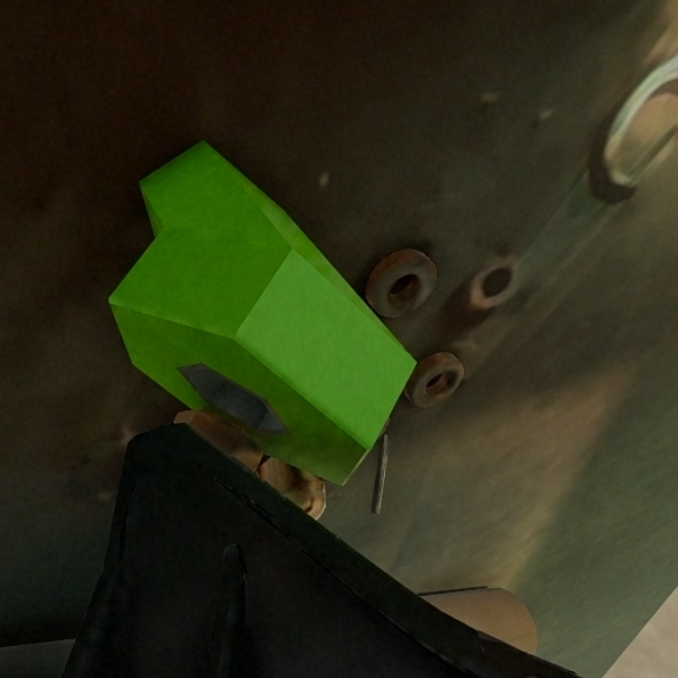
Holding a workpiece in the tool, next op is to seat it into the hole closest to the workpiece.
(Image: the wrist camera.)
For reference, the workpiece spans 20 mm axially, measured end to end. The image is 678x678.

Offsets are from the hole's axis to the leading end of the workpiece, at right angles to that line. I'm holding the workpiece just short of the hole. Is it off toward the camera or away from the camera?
It's off away from the camera.
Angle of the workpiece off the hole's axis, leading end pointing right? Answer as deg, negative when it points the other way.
-4.5
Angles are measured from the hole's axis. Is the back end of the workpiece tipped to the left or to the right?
right
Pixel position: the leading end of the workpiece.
[222, 428]
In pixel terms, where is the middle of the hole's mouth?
[233, 401]
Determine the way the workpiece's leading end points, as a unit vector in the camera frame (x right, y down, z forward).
[0.43, -0.82, 0.38]
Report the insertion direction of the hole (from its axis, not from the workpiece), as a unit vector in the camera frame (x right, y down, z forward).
[0.50, -0.78, 0.37]
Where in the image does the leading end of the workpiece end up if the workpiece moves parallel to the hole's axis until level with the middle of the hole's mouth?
[229, 418]
